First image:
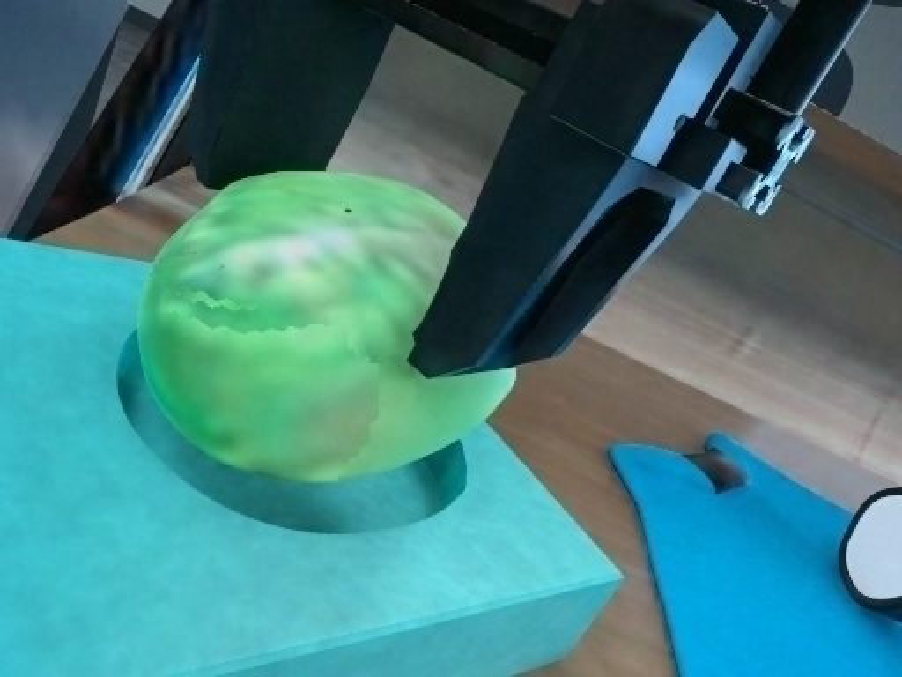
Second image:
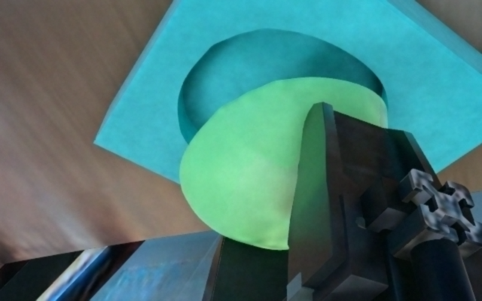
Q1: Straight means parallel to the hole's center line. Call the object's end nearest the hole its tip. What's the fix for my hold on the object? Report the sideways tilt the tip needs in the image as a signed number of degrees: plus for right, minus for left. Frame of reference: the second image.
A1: 20°
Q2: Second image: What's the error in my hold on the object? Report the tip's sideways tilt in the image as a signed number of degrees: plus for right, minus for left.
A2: -20°
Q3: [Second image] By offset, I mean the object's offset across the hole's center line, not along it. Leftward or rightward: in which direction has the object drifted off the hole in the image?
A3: Rightward
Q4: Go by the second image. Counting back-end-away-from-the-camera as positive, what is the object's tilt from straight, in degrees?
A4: 11 degrees
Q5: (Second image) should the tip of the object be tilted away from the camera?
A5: yes
